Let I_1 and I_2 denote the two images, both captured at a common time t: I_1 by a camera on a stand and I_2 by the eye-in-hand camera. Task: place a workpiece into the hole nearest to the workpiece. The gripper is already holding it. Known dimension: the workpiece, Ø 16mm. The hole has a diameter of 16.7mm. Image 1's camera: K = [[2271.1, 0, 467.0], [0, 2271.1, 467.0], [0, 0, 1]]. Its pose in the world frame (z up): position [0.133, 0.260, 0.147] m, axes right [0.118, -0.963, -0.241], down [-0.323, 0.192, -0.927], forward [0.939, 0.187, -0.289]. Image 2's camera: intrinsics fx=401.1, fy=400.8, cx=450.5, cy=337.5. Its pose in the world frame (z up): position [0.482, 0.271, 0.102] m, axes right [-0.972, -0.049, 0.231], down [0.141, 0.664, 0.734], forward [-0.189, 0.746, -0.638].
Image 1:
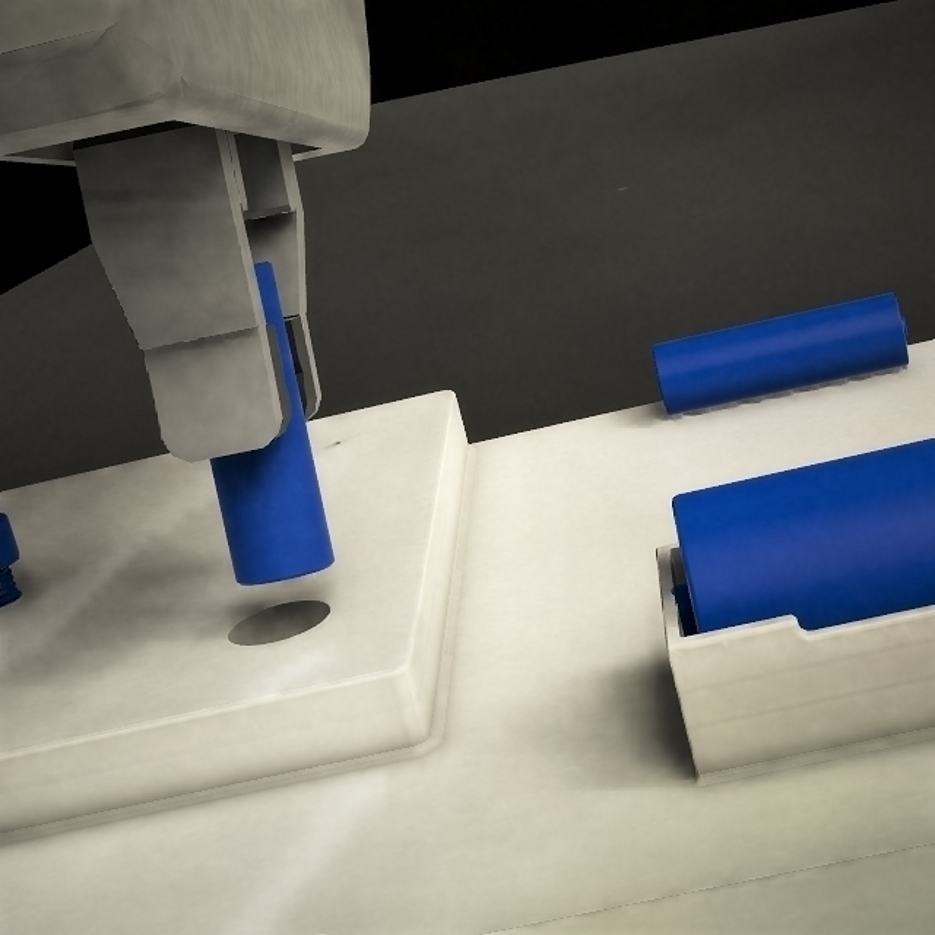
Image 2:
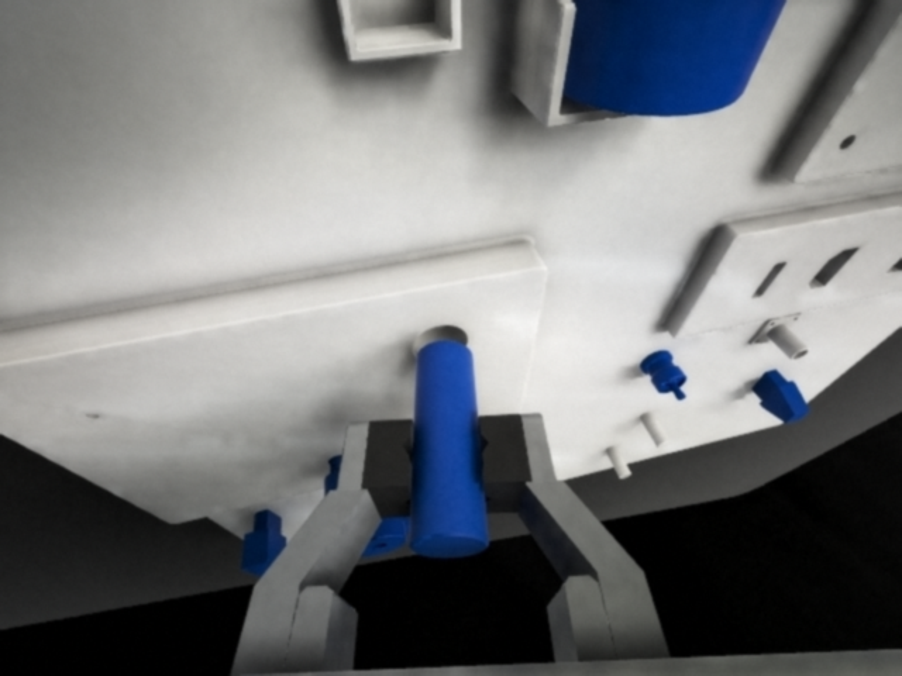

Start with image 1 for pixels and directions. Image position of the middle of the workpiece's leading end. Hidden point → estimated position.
(286, 573)
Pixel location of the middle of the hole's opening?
(278, 621)
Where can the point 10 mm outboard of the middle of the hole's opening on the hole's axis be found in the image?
(262, 564)
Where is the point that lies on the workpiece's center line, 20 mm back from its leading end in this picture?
(259, 451)
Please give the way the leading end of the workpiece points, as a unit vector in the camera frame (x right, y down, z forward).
[0.20, 0.98, 0.09]
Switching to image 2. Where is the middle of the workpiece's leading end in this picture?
(444, 358)
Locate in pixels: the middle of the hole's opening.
(440, 345)
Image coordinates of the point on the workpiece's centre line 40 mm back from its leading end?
(447, 502)
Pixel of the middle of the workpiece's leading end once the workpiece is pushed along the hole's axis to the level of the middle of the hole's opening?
(438, 338)
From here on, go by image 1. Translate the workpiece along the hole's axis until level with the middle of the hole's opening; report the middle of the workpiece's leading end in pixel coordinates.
(298, 617)
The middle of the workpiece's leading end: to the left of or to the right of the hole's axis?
right
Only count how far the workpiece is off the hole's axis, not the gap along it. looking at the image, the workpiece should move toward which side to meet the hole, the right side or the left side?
the left side
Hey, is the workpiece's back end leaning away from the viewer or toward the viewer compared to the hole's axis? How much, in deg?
away, 11.1°
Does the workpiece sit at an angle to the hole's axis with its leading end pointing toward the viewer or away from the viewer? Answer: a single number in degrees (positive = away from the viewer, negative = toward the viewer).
-11.1
